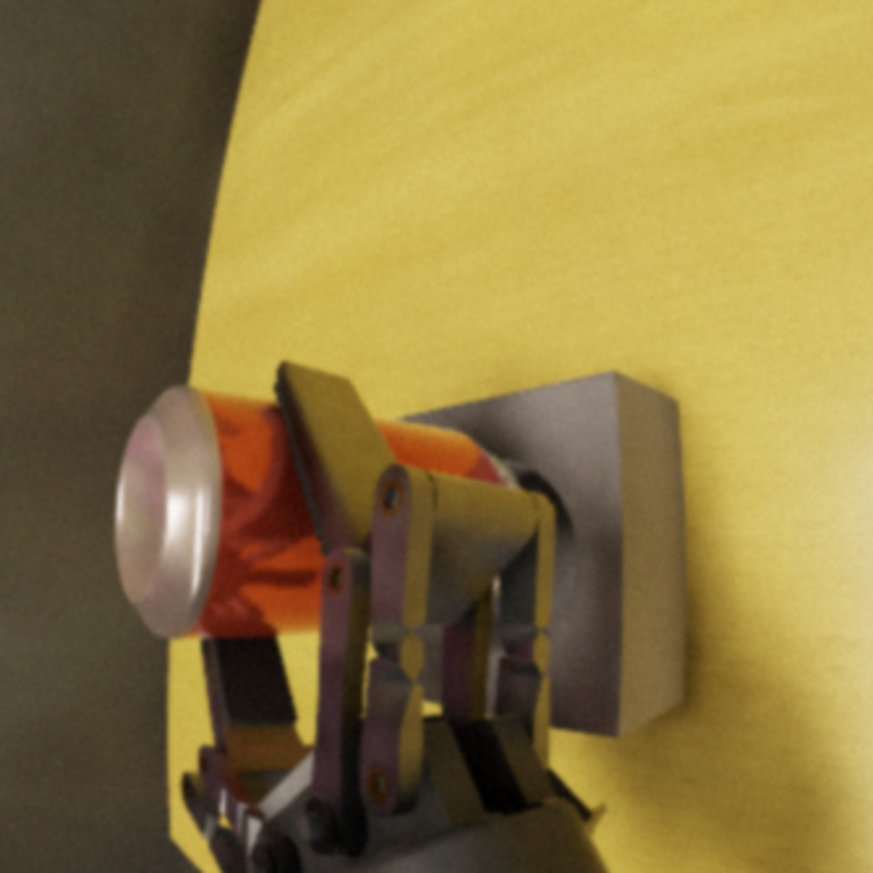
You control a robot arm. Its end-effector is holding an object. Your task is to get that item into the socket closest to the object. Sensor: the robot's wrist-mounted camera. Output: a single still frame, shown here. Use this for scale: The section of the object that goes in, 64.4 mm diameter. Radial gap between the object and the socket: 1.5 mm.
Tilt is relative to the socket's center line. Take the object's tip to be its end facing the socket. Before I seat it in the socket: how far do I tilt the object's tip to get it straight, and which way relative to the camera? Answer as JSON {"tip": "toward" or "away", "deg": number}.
{"tip": "away", "deg": 4}

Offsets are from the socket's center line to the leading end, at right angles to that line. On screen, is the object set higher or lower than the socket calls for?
higher

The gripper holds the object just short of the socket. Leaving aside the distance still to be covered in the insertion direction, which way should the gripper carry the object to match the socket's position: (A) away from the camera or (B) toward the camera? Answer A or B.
B
